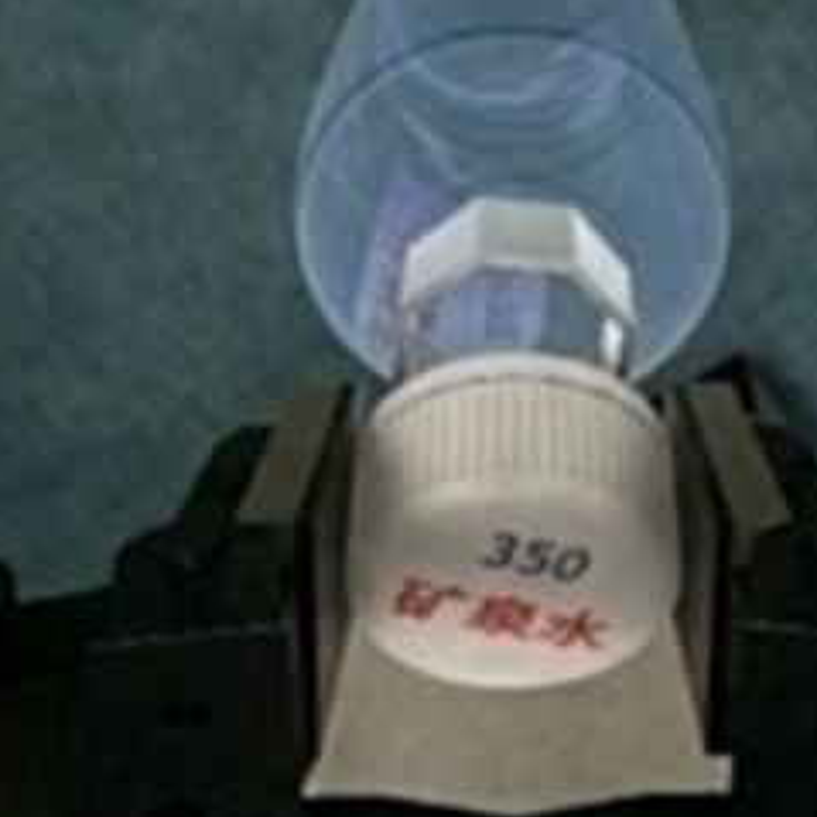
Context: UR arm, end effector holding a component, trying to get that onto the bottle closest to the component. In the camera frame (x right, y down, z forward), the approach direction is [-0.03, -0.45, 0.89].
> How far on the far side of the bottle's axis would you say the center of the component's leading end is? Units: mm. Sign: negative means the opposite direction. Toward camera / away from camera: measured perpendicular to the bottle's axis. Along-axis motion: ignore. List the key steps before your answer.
Leading end at (514, 463), bottle at (513, 359)
Gap along the axis ≈ 10.0 mm
Pushed straight on, it lands at (514, 409)
Its miss has a component of 50.0 px away from the camera
Scale that way ≈ 7.58 px/mm
Offset = 50.0 / 7.58 = 6.6 mm
Answer: +6.6
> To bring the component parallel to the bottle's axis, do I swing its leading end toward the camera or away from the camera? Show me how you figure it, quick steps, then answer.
If it were straight, the component would be seen about 37° from end-on
It's seen about 49° from end-on
Its back end leans 49 - 37 = 12° away from the camera, so its leading end points toward the camera
Answer: Away
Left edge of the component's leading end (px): (356, 464)
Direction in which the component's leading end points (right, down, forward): [-0.03, -0.62, 0.78]
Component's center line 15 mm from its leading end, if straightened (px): (513, 558)
